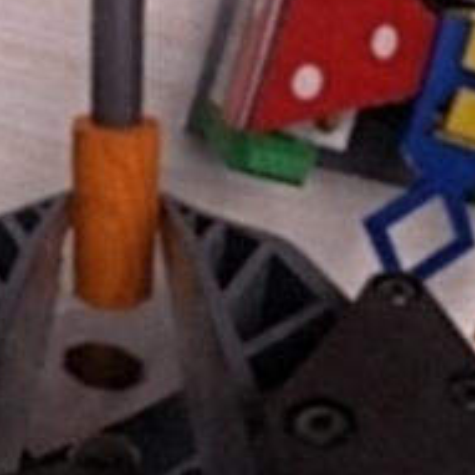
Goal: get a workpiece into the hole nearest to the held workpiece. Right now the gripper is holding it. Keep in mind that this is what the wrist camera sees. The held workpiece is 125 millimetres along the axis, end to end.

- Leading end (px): (113, 289)
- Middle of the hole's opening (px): (103, 365)
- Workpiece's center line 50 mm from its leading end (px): (117, 65)
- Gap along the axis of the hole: 19.4 mm
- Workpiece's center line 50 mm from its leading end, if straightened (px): (162, 66)
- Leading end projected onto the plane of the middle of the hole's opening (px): (96, 357)

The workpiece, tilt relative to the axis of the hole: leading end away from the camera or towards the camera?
Away

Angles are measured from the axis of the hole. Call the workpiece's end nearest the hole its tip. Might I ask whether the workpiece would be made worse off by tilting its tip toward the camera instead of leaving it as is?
No

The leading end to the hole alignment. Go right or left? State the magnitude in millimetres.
Right, 2.1 mm

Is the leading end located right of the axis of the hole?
No

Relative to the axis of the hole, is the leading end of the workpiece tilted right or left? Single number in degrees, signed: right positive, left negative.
10

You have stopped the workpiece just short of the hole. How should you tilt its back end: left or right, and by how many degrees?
Right, 10°

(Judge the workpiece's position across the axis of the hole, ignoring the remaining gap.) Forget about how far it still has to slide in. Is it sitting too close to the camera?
No

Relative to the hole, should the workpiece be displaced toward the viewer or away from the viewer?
Toward the viewer
